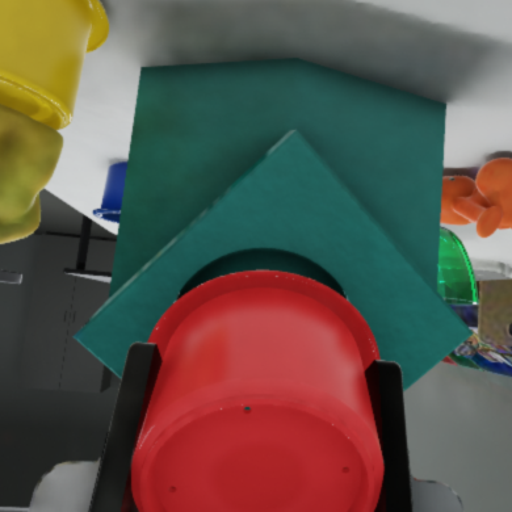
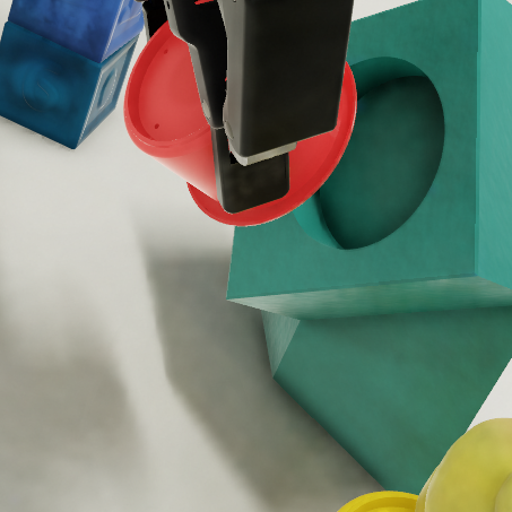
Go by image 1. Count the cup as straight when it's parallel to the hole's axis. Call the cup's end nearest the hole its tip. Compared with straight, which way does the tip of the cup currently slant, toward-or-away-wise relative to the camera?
Toward the camera

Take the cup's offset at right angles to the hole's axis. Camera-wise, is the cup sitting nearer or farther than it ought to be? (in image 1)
nearer

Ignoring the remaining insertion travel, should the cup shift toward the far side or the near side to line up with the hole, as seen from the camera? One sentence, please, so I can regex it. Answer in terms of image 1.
It should shift toward the far side.

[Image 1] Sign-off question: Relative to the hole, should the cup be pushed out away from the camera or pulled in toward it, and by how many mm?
Out away from the camera, 8 mm
